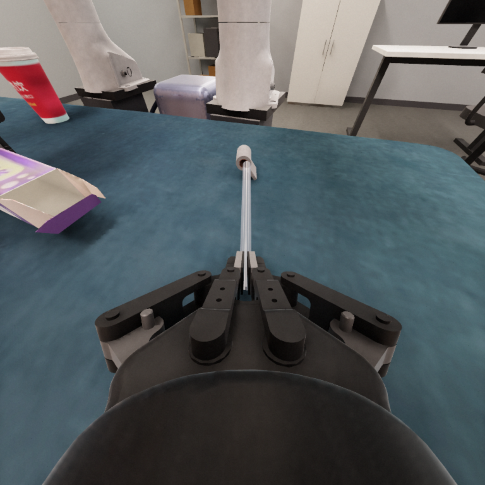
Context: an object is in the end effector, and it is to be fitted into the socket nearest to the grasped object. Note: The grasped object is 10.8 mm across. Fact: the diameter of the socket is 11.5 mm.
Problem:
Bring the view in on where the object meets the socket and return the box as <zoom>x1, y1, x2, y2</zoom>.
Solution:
<zoom>190, 110, 290, 210</zoom>
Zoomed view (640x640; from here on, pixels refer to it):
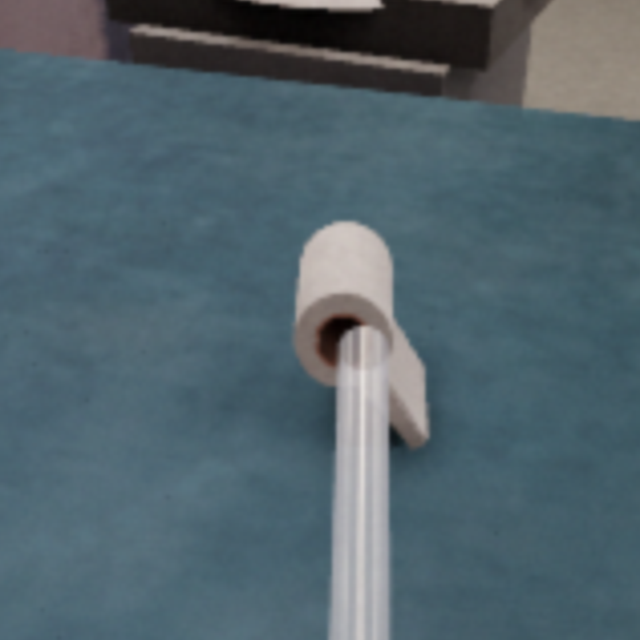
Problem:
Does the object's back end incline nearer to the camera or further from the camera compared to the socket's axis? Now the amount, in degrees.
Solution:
Further, 5°
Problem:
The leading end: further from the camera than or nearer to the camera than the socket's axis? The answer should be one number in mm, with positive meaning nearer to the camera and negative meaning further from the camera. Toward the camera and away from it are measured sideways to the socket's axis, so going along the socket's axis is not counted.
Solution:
-0.3
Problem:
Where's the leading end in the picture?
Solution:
[363, 348]
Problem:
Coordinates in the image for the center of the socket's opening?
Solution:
[343, 341]
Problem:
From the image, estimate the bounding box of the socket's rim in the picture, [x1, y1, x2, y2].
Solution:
[317, 316, 369, 366]
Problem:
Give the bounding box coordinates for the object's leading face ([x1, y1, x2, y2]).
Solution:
[339, 325, 387, 370]
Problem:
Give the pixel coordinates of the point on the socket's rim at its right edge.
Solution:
[369, 342]
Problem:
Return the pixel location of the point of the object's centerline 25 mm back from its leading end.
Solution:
[362, 418]
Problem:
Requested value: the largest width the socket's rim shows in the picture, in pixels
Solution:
52 px
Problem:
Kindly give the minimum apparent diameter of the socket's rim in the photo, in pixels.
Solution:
50 px
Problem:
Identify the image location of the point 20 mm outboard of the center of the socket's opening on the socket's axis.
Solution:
[341, 388]
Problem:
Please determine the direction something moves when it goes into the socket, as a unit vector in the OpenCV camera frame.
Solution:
[0.02, -0.78, 0.62]
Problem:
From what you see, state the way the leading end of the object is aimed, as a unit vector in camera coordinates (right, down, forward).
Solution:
[0.02, -0.84, 0.55]
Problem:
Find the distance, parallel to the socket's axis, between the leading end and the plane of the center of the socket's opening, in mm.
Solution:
2.3 mm
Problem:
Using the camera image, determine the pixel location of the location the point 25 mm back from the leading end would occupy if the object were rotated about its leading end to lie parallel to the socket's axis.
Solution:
[362, 408]
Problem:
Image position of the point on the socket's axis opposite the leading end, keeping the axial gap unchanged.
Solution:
[343, 347]
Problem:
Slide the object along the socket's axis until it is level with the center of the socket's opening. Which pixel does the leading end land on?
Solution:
[363, 343]
